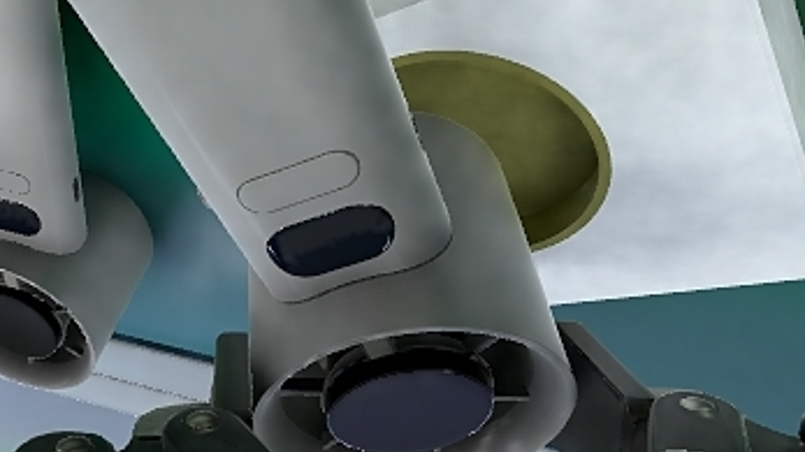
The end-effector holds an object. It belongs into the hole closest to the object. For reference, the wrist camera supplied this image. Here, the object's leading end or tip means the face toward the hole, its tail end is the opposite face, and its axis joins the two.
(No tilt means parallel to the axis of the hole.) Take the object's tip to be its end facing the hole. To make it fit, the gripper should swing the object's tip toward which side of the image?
Right
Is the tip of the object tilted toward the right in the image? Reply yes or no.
no
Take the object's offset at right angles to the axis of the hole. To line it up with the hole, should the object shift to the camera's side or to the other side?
the camera's side
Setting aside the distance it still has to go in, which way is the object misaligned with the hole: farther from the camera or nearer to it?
Farther
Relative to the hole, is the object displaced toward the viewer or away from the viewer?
Away from the viewer
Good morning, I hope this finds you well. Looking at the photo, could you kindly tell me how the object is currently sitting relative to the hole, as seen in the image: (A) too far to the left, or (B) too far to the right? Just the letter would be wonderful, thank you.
A
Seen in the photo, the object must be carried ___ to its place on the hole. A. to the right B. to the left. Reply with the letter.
A
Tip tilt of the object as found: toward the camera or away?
As found, the tip is tilted 7.5° away from the camera.
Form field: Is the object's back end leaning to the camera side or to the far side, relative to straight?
The back end leans 7.5° to the camera side.
